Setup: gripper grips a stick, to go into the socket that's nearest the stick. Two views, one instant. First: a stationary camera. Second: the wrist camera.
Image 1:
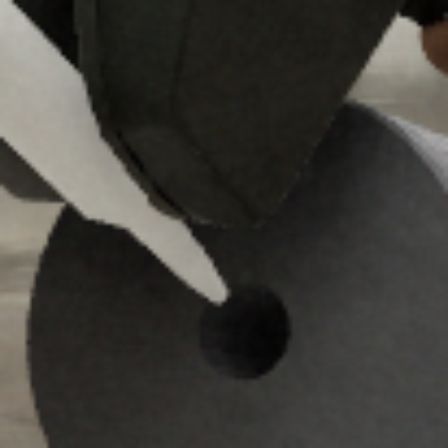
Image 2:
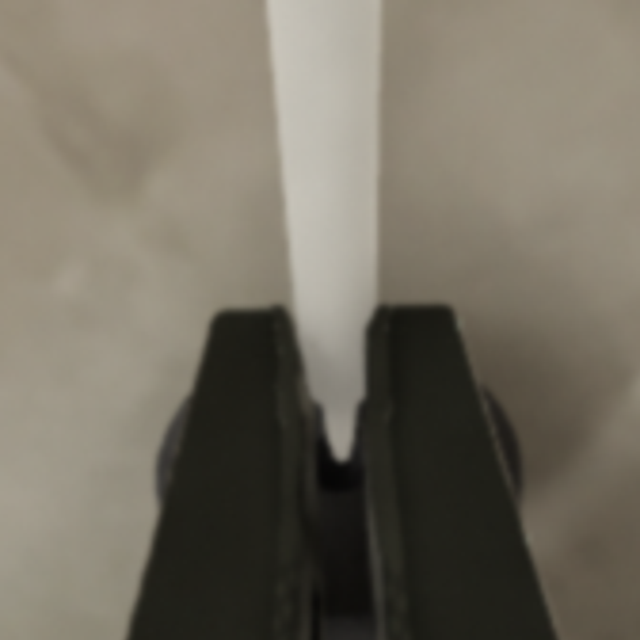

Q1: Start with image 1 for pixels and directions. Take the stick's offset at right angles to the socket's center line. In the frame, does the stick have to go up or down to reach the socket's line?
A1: It has to go down in the frame.
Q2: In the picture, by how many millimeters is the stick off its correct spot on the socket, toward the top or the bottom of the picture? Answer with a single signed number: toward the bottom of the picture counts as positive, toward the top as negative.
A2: -2 mm
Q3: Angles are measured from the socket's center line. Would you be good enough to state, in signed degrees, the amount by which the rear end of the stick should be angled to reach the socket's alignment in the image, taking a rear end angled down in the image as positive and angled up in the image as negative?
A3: +16.2°
